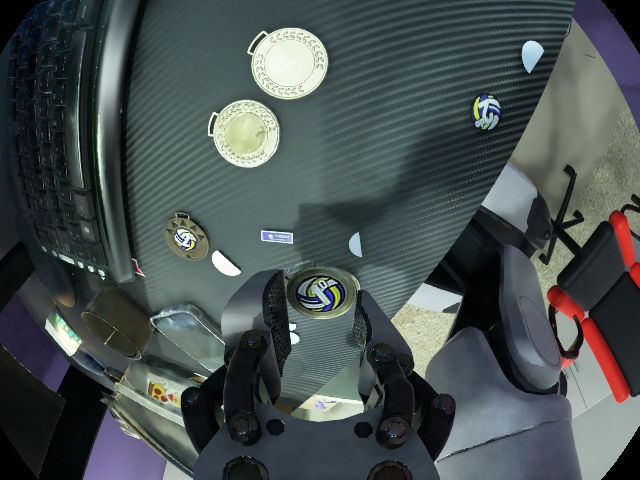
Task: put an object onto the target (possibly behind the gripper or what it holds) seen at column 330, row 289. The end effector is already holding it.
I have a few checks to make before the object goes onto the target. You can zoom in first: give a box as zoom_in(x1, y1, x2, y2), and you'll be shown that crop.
zoom_in(210, 160, 430, 380)
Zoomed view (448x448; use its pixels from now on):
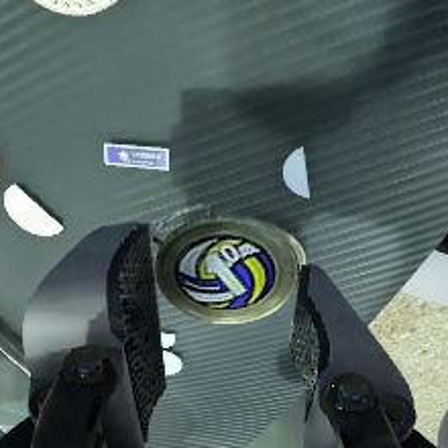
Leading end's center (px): (222, 266)
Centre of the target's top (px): (246, 262)
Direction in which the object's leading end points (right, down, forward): [0.03, -0.50, 0.86]
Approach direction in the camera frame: [0.05, -0.57, 0.82]
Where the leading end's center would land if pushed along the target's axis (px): (227, 196)

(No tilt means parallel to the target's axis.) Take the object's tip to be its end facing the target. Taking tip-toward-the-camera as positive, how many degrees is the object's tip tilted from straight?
-5 degrees

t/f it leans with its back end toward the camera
true

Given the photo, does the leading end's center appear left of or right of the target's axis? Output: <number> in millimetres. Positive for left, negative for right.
7

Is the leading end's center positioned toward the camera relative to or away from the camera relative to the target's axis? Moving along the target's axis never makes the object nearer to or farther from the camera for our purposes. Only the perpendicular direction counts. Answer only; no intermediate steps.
Toward
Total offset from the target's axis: 30 mm
